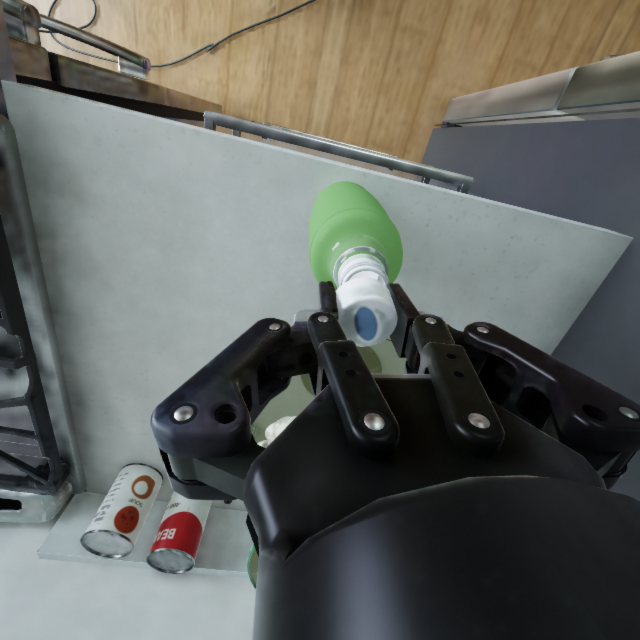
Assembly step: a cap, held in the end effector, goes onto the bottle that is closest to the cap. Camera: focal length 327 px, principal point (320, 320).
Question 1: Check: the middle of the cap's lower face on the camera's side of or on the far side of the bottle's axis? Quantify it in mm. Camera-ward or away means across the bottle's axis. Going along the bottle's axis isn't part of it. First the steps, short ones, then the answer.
Leading end at (360, 303), bottle at (365, 289)
Gap along the axis ≈ 19.4 mm
Pushed straight on, it lands at (356, 287)
Its miss has a component of 4.9 px towards the camera
Scale that way ≈ 1.64 px/mm
Offset = 4.9 / 1.64 = 3.0 mm
Answer: camera's side, 3.0 mm

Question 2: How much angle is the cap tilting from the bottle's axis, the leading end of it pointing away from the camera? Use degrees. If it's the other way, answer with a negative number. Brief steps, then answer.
Leading end at (360, 303)
10 mm back along its center line: (363, 315)
If it were straight, that would be at (363, 312)
The difference has a component of 2.8 px away from the camera
At about 1.83 px/mm, that's 2.8 / 1.83 = 1.5 mm
Its rear end leans asin(1.5 / 10) = 9° that way, so its leading end points towards the camera
Answer: -9
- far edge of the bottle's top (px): (370, 309)
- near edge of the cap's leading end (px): (353, 278)
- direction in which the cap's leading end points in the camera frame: [-0.04, -0.62, 0.78]
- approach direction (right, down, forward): [-0.01, -0.49, 0.87]
